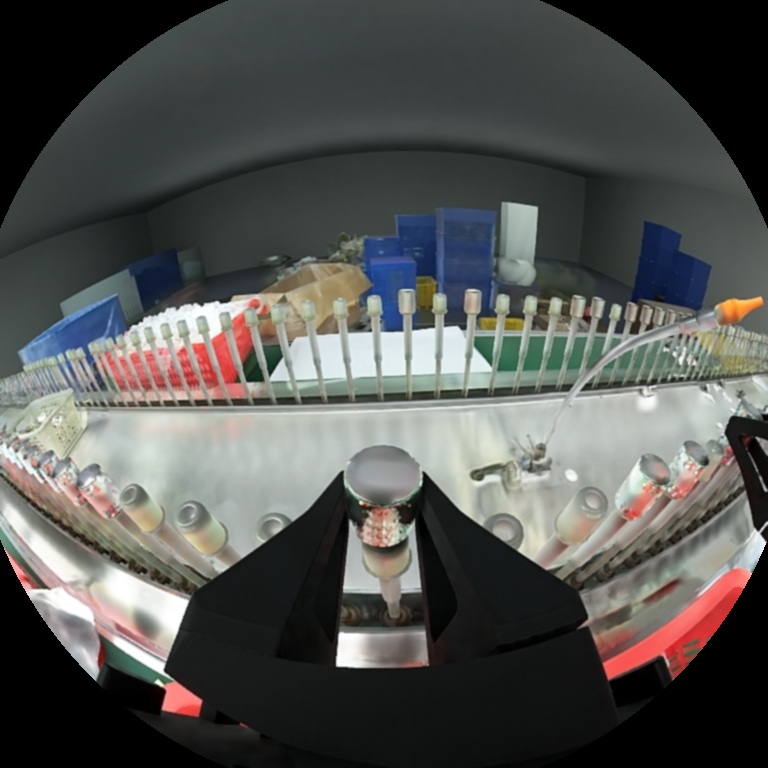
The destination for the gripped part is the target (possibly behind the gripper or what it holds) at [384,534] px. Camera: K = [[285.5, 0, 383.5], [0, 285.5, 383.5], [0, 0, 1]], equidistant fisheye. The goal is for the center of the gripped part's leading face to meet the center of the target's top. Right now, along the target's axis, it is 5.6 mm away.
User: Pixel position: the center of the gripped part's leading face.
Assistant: (381, 518)

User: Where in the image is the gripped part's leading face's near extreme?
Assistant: (385, 546)

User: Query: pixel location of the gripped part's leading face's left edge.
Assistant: (350, 520)

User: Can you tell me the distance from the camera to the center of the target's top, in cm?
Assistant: 12.3 cm

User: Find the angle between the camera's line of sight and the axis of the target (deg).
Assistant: 25°

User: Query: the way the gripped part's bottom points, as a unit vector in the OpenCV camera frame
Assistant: [-0.02, 0.81, 0.58]

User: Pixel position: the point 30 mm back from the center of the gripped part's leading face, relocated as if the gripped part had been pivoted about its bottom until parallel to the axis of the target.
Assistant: (376, 475)

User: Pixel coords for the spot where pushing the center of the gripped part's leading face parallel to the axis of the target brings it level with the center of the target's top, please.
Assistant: (382, 524)

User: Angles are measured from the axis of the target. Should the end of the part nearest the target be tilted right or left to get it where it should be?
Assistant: right

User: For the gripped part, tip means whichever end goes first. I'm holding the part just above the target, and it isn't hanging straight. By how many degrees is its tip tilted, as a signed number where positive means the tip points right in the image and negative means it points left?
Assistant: -4°

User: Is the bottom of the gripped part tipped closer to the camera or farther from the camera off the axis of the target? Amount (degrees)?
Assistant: Farther, 1°

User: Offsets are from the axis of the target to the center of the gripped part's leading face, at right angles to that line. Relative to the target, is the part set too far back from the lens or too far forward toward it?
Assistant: Too far back from the lens, 5 mm.

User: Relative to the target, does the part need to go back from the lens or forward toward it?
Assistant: Forward toward the lens, 5 mm.
